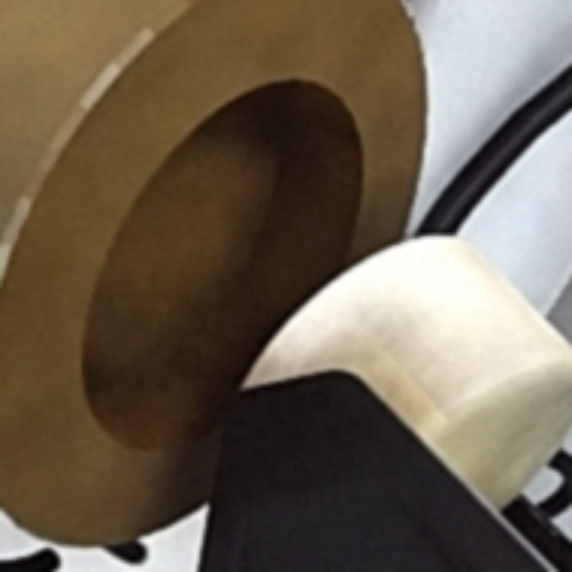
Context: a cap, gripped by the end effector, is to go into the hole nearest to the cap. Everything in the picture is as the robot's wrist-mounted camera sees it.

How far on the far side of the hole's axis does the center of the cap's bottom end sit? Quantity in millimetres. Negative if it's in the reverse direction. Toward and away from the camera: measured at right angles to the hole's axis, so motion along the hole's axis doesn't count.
18.0
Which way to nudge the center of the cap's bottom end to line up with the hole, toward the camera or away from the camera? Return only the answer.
Toward
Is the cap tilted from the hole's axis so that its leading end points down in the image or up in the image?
Up
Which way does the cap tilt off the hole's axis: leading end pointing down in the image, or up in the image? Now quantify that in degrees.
Up, 16 deg
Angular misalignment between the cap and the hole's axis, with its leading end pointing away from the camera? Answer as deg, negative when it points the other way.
1
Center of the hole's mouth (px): (234, 274)
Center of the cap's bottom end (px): (357, 355)
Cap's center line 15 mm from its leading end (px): (456, 466)
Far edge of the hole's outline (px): (315, 323)
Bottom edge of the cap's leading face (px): (249, 463)
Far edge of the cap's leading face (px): (411, 388)
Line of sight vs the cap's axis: 65 deg
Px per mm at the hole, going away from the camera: 6.1
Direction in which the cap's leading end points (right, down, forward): [-0.59, -0.69, 0.41]
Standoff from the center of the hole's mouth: 5.4 mm
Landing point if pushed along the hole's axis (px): (314, 329)
